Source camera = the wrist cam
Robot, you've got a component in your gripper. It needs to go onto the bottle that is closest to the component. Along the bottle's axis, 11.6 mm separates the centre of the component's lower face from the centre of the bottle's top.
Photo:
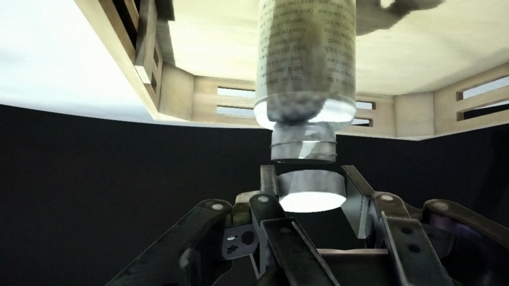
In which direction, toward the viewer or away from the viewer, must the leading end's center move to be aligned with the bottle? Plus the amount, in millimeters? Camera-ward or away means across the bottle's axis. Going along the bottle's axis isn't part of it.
Can't tell exactly from this view: probably between 21 mm toward and 7 mm away. I'd look again from closer, or from another side.

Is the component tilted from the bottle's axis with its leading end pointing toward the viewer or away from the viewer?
Away

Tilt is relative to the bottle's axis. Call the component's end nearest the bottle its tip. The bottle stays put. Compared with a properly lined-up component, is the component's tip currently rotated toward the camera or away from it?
The tip is rotated 18° away from the camera.

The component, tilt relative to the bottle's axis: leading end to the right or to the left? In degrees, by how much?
Left, 5°

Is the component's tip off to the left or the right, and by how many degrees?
The left, 5°

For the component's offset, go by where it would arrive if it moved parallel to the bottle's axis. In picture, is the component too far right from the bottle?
Yes

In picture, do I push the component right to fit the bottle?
No

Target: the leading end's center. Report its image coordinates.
(306, 182)

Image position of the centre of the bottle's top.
(302, 161)

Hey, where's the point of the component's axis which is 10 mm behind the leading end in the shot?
(308, 201)

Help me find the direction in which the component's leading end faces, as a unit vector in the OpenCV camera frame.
[0.00, -0.90, 0.44]

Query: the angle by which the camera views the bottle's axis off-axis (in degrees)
85°

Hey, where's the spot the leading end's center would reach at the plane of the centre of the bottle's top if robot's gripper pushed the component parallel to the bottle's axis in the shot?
(307, 161)

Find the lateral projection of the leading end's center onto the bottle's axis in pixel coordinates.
(302, 182)

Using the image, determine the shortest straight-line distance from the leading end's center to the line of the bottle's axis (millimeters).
2 mm
